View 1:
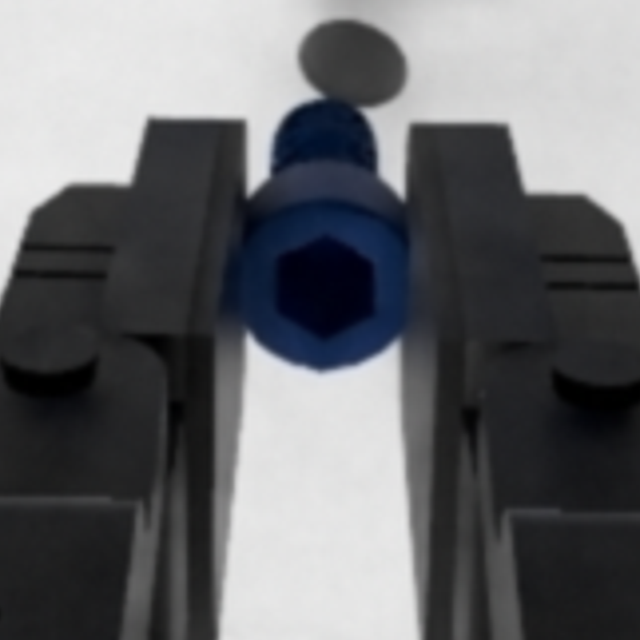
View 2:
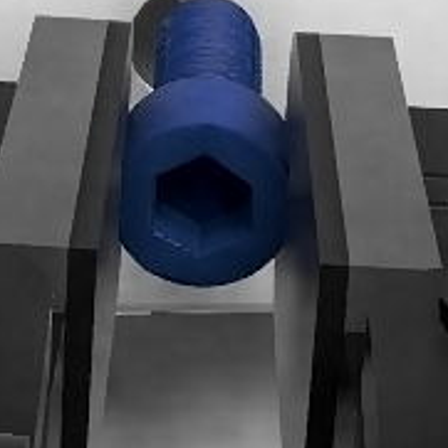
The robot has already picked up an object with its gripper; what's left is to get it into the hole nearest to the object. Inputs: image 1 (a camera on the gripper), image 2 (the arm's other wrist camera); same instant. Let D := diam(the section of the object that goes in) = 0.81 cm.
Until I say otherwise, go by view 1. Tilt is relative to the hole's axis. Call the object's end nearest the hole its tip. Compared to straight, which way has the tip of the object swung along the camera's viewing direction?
Away from the camera
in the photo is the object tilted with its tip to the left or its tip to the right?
left
